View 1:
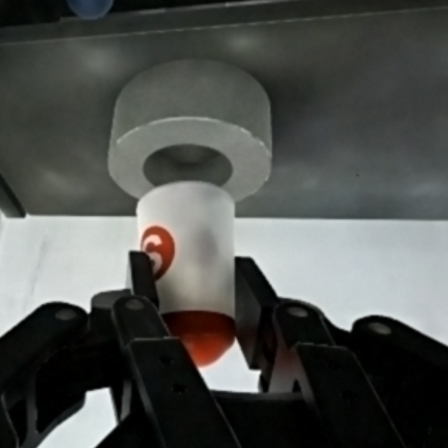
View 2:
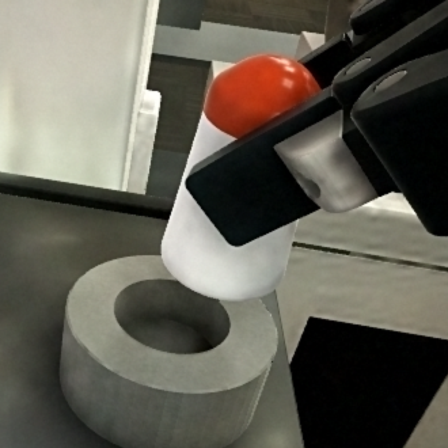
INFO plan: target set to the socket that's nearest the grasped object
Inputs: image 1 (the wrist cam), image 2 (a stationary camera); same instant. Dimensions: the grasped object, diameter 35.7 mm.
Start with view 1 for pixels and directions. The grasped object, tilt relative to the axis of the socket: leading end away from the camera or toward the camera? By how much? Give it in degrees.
0 deg
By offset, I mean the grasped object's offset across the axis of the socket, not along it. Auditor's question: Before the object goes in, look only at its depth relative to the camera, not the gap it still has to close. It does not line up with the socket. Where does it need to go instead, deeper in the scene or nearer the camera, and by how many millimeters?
Deeper in the scene, 11 mm
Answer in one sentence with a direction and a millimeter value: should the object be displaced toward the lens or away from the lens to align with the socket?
It should be displaced 11 mm away from the lens.
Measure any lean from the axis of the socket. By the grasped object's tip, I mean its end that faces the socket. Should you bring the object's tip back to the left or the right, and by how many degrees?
The right, 5°
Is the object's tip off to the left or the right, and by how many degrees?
The left, 5°
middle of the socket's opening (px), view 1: (186,171)
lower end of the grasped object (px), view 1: (184,204)
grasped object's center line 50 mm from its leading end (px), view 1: (190,336)
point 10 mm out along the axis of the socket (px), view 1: (185,192)
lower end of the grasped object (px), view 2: (220,261)
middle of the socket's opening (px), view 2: (171,313)
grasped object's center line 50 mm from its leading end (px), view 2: (267,101)
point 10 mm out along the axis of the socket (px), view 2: (177,288)
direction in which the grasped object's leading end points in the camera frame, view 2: [-0.09, 0.76, 0.65]
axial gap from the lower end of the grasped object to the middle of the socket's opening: 22 mm
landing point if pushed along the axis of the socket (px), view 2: (205,320)
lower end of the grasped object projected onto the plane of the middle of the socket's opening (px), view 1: (187,156)
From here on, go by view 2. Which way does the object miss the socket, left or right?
right
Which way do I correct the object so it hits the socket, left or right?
left
